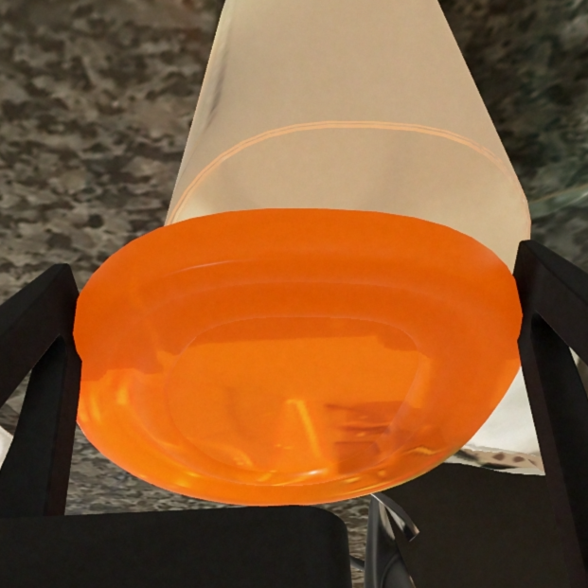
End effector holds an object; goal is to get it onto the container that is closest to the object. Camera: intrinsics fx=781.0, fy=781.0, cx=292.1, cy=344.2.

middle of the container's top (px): (332, 321)
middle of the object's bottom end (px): (284, 382)
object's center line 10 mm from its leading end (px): (285, 420)
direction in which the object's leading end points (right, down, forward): [-0.03, -0.87, 0.50]
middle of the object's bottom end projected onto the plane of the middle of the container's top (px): (283, 326)
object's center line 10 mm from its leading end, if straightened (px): (285, 416)
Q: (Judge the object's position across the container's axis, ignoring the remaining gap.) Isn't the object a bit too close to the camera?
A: No
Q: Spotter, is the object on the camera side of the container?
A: No
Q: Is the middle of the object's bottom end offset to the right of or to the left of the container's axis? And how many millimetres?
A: 12.8 mm left
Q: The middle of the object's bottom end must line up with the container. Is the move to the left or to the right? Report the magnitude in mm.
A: 12.8 mm right
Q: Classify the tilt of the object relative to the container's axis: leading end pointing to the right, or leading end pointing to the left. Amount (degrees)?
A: 1 degree right
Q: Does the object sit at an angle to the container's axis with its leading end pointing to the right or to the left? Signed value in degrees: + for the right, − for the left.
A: 1
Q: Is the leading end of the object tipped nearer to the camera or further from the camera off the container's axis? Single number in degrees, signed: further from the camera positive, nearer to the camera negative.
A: -9
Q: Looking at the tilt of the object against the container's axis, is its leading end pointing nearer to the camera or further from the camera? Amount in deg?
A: 9 degrees nearer
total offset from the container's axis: 12.8 mm
